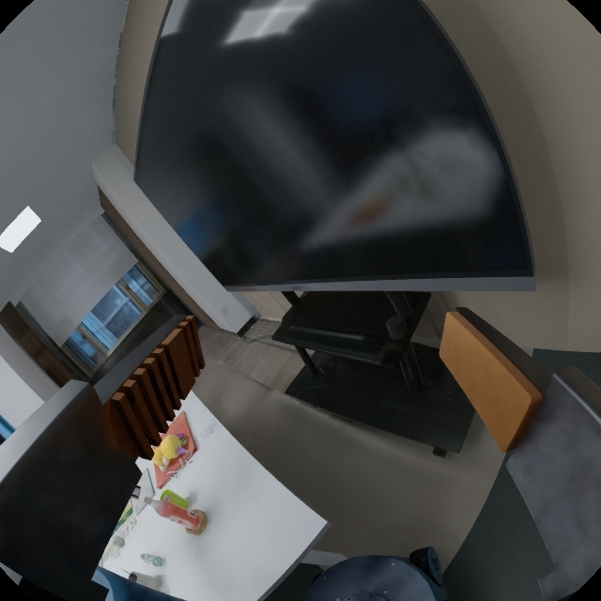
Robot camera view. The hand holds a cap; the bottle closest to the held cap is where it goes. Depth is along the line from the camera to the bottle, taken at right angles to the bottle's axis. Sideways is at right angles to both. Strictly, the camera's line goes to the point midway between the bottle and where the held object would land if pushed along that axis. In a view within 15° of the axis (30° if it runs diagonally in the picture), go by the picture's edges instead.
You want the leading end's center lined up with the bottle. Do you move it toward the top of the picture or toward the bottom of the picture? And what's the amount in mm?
Hard to tell from this view: probably between 2.0 mm up and 14.0 mm down. I'd look again from closer, or from another side.
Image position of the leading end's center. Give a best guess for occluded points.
[138, 493]
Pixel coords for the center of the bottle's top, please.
[145, 499]
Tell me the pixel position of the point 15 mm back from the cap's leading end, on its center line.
[134, 491]
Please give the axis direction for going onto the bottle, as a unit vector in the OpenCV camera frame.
[0.58, 0.71, 0.41]
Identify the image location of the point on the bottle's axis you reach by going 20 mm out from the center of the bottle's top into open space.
[140, 496]
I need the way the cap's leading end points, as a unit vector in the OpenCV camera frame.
[0.62, 0.65, 0.44]
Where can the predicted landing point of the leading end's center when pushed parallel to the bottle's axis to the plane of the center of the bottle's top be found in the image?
[146, 497]
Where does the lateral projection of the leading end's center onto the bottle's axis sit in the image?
[137, 495]
